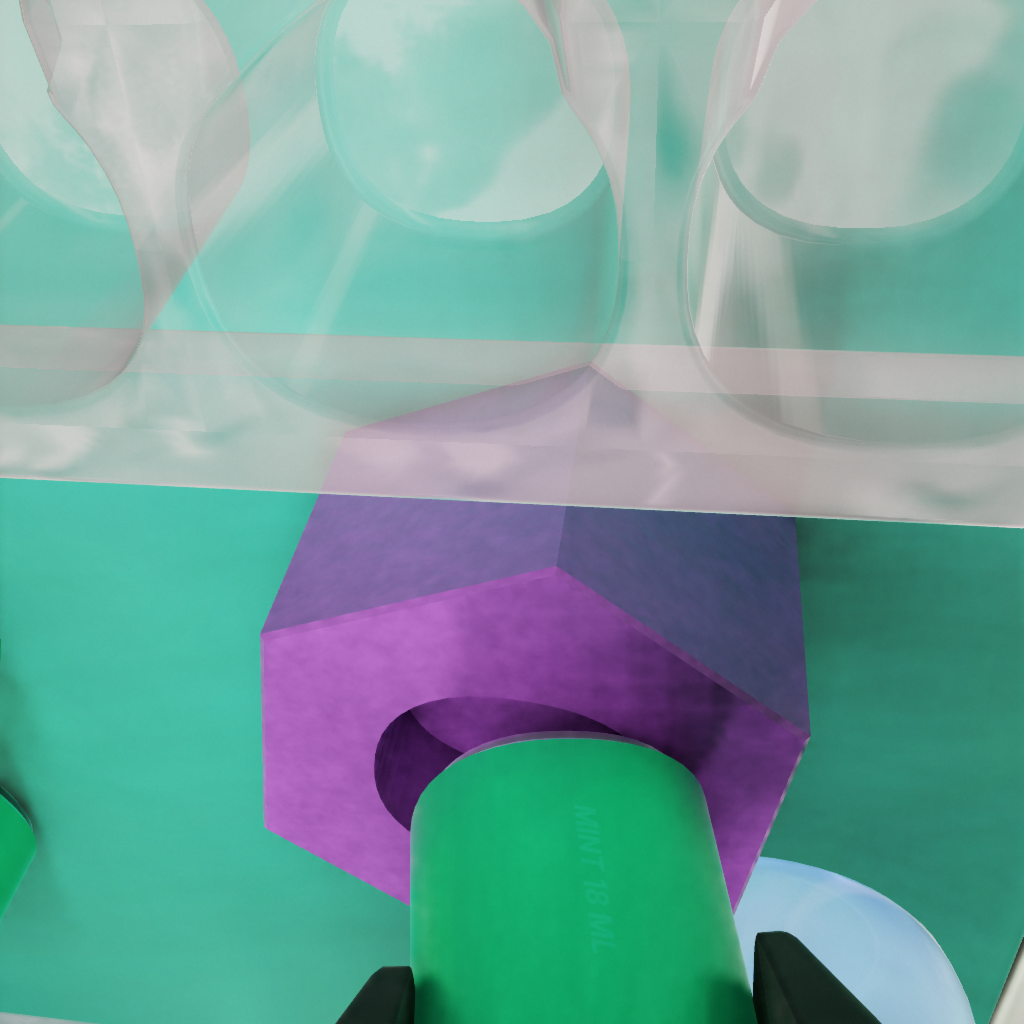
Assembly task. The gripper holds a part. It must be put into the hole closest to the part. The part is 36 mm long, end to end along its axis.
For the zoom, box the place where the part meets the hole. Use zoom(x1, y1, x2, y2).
zoom(340, 424, 940, 1024)
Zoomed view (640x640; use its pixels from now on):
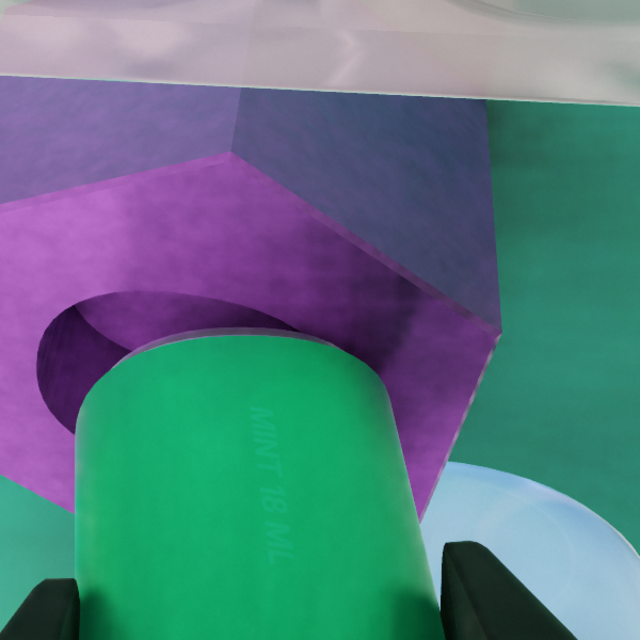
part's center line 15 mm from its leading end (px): [244, 528]

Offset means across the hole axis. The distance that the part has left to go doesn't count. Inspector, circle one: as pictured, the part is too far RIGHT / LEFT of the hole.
Right

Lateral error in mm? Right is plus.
5 mm
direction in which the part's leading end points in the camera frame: [-0.06, -0.62, 0.78]
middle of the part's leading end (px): [228, 396]
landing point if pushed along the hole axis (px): [232, 369]
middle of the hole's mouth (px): [185, 389]

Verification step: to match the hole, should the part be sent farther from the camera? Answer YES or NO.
YES

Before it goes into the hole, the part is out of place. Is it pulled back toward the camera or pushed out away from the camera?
Pulled back

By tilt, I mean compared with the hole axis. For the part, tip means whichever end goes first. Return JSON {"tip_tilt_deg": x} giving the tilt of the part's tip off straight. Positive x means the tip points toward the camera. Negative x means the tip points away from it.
{"tip_tilt_deg": -2}

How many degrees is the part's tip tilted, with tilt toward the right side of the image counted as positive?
-11°
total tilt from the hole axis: 12°
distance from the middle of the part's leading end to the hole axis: 6 mm
